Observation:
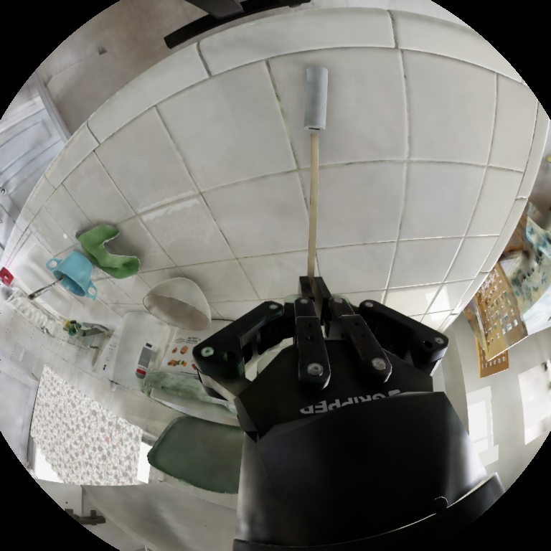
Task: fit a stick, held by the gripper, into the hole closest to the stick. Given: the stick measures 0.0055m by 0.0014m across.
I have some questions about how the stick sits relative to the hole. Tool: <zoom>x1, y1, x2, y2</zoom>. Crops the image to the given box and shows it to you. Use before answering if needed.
<zoom>280, 80, 380, 180</zoom>
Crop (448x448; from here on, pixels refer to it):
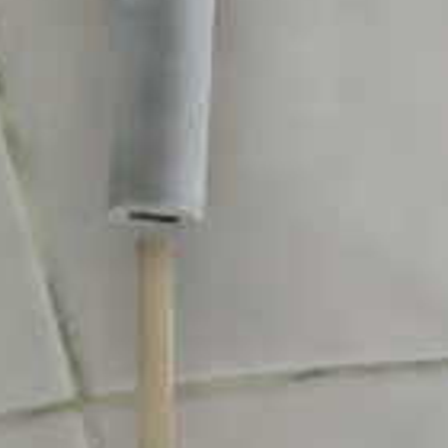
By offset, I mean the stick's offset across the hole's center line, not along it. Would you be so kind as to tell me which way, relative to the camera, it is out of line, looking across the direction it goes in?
Away from the camera
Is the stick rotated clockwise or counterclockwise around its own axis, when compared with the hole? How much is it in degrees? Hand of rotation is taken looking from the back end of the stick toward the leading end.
Hard to tell from this view: somewhere between 12° clockwise and 31° counterclockwise. I'd look again from closer, or from another side.
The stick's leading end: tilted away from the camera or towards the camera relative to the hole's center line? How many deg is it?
2° away
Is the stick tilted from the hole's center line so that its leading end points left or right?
left
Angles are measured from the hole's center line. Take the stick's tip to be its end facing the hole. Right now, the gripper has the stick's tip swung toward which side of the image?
Left
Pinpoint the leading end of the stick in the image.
(153,241)
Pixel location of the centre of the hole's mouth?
(153,217)
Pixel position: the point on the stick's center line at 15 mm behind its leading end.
(154,328)
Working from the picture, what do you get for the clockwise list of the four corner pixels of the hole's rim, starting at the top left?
(129,211), (180,217), (177,223), (127,217)
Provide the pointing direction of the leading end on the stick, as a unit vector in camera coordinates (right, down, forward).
[0.00, -0.94, -0.35]
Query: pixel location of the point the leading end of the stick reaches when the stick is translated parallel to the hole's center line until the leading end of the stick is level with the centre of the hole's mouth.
(154,223)
